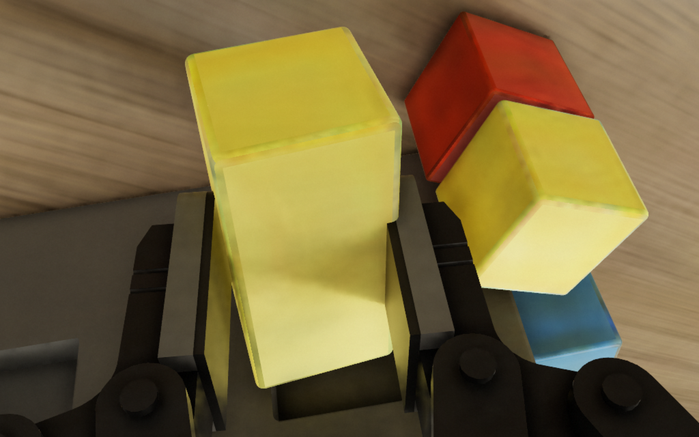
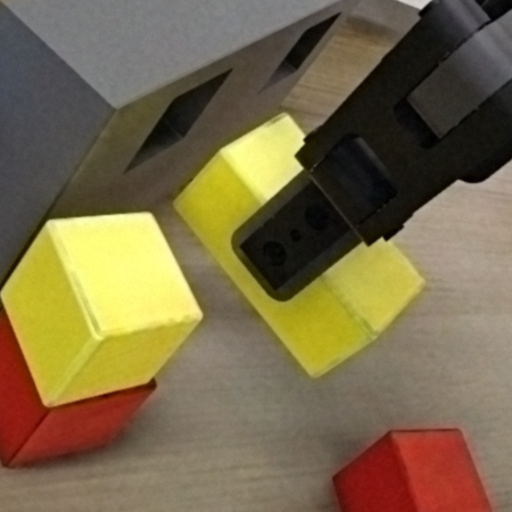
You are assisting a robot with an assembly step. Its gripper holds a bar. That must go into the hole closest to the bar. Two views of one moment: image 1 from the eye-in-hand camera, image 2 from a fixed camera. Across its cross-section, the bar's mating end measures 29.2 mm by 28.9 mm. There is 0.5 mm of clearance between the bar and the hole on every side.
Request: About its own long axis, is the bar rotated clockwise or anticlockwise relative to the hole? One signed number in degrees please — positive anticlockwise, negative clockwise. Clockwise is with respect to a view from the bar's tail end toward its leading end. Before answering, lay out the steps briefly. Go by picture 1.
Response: Across its leading end, its midline runs from [244, 336] to [373, 303]
Matched to the hole, that would run from [243, 328] to [375, 311]
So it's rolled about 9° anticlockwise
Answer: 9

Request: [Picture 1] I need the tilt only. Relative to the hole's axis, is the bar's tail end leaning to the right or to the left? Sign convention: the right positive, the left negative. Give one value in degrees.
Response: 4

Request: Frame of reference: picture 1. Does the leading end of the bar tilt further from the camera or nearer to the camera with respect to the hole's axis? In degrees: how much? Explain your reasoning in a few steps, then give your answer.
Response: Leading end at [309, 319]
50 mm back along its center line: [292, 140]
If it were straight, that would be at [274, 165]
The difference has a component of 22.5 px further from the camera
At about 4.35 px/mm, that's 22.5 / 4.35 = 5.2 mm
Its tail end leans asin(5.2 / 50) = 6° that way, so its leading end points nearer to the camera
Answer: Nearer, 6°

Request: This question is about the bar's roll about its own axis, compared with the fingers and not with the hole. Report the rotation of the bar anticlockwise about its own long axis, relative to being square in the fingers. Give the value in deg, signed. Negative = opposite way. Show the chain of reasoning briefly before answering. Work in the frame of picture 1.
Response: Across its leading end, its midline runs from [244, 336] to [373, 303]
Square in the fingers, that would run from [243, 325] to [376, 313]
So it's rolled about 12° anticlockwise
Answer: 12

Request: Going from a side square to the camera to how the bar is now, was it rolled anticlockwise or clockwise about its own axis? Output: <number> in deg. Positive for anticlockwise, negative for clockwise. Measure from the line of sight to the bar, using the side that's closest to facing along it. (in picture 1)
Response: 10

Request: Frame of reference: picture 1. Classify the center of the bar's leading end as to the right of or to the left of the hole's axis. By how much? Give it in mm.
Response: Left, 3.4 mm

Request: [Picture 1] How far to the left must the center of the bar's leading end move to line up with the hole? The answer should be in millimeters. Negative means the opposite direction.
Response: -3.4
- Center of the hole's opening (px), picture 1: [332, 351]
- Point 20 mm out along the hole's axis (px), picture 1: [323, 307]
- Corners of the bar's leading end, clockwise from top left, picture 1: [231, 287], [353, 257], [395, 355], [258, 393]
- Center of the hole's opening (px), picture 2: [178, 120]
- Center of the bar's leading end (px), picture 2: [228, 156]
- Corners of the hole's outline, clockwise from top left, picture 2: [173, 98], [234, 67], [183, 138], [120, 175]
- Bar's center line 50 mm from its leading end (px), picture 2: [345, 299]
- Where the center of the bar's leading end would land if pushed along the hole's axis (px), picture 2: [186, 116]
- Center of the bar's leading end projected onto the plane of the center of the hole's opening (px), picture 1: [317, 354]

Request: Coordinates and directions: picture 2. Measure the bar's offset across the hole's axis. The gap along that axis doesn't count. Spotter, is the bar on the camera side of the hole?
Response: No

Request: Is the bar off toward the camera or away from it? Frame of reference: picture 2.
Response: away

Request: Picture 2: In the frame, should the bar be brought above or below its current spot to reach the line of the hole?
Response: Below
